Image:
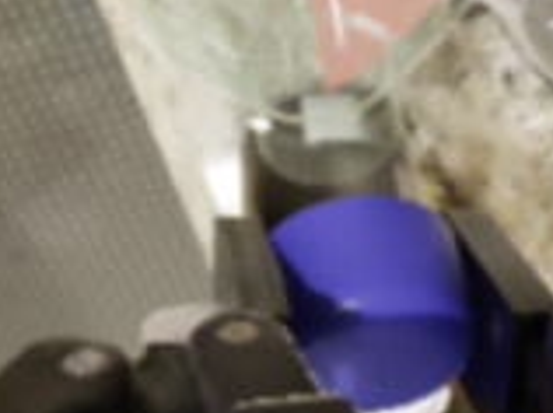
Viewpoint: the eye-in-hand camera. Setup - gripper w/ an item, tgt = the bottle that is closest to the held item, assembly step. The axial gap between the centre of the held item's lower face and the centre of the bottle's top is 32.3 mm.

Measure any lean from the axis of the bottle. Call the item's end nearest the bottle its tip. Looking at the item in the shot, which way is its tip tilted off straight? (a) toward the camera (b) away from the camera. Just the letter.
a
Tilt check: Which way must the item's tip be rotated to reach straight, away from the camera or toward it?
The tip must be rotated 3° away from the camera.
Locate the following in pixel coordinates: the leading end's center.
[352, 261]
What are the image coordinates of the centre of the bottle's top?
[329, 134]
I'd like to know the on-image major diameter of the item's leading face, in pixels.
205 px
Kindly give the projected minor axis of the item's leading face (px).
124 px
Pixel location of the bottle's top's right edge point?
[403, 122]
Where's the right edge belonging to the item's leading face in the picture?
[455, 244]
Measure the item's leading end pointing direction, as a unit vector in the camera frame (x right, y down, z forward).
[-0.02, -0.76, 0.64]
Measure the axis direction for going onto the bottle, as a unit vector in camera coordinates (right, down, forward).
[0.02, -0.73, 0.68]
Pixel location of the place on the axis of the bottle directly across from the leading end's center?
[350, 270]
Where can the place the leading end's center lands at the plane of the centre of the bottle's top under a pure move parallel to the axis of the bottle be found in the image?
[331, 125]
